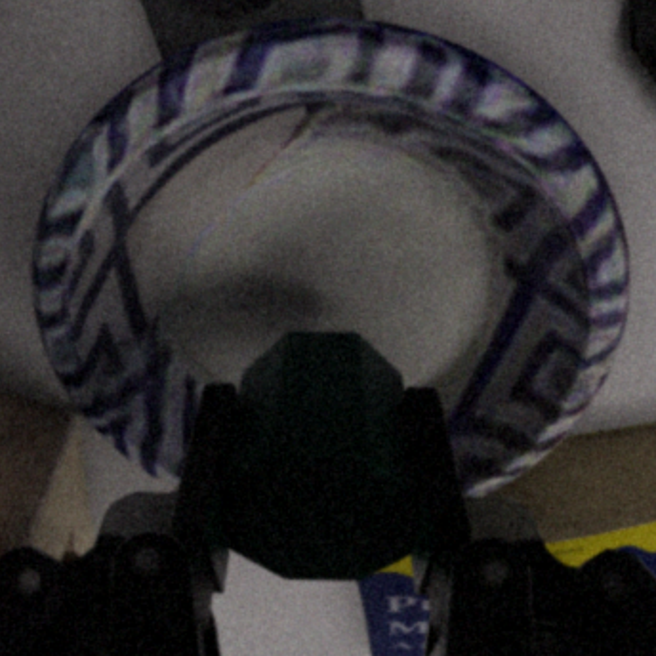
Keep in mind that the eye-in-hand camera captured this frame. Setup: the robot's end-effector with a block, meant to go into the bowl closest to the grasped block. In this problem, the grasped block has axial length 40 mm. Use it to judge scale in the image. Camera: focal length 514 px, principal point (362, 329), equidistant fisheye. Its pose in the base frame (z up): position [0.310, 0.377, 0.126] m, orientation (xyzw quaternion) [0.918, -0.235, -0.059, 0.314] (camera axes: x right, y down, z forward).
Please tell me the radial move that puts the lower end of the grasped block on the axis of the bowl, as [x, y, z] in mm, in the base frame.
[4.0, 4.5, 0.0]

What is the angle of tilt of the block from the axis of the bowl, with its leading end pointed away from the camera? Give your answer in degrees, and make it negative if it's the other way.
8

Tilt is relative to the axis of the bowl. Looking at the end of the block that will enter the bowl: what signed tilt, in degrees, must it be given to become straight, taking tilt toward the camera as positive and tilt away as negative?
8°

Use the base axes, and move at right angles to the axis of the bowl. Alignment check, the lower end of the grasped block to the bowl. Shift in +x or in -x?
+x

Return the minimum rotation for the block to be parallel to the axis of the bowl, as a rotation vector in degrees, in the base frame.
[6, -4, 0]

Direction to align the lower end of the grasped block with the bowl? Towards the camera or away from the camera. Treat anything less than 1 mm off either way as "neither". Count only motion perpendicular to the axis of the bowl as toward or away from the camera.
towards

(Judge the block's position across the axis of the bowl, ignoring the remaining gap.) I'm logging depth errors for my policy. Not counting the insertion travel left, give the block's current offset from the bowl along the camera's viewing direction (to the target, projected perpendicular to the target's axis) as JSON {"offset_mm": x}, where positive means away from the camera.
{"offset_mm": 5.9}
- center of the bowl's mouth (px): (326, 371)
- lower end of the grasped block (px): (322, 398)
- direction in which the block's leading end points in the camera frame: [-0.05, -0.49, 0.87]
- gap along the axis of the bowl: 3.0 mm
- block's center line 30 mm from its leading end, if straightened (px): (319, 503)
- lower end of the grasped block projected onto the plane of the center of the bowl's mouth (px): (322, 389)
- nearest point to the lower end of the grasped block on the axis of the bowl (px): (326, 380)
